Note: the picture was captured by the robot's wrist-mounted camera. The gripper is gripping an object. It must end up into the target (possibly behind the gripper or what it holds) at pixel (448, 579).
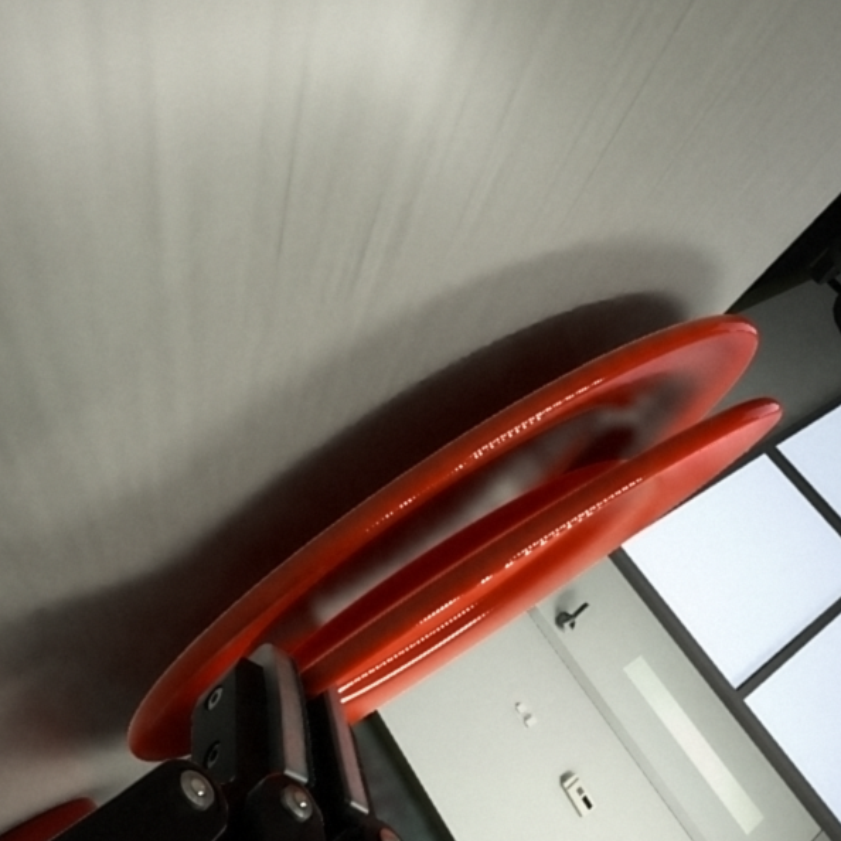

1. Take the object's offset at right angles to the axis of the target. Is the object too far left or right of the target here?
left
